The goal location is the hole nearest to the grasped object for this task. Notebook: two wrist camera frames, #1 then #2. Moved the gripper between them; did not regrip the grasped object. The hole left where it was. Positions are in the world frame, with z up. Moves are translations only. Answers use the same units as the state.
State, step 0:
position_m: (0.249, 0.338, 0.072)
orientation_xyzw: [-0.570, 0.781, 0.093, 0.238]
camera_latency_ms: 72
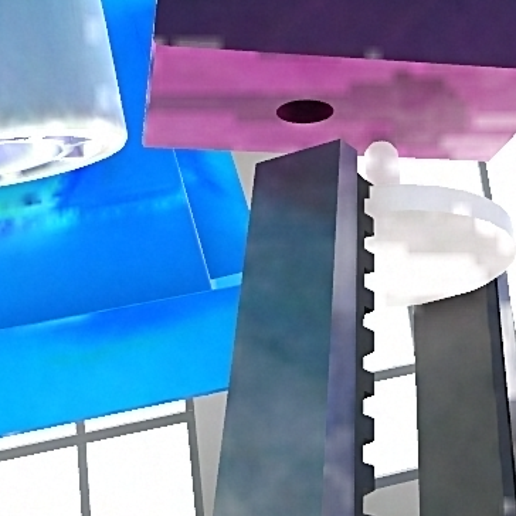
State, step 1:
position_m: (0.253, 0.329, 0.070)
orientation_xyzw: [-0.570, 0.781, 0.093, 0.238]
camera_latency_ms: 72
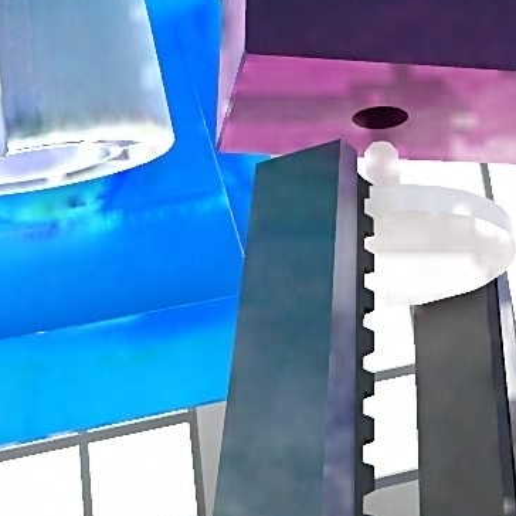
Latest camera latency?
72 ms
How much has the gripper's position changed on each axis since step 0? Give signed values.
(0.004, -0.009, -0.002)
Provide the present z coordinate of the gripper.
0.070
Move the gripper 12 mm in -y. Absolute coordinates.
(0.253, 0.317, 0.070)
